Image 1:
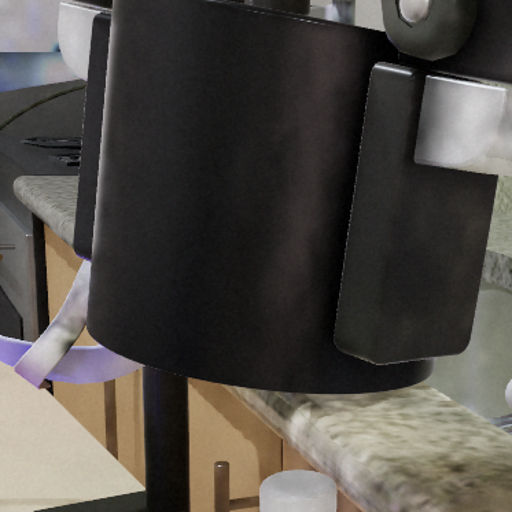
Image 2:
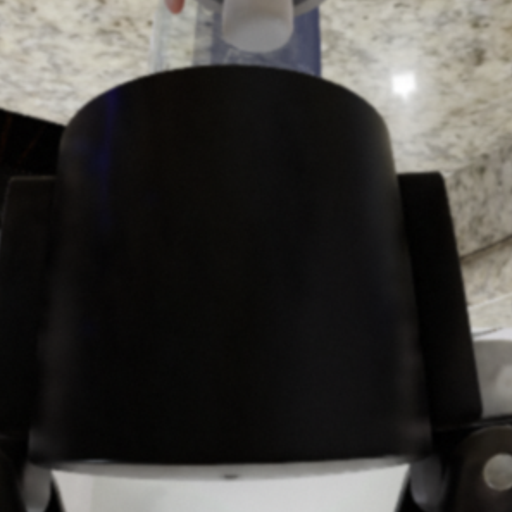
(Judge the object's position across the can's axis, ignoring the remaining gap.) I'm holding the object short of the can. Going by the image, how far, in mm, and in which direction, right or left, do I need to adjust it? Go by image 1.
5.0 mm, right
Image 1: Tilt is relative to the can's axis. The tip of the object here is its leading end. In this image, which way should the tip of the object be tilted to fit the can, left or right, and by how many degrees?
Right, 7 degrees
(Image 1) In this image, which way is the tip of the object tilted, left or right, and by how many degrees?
Left, 7 degrees
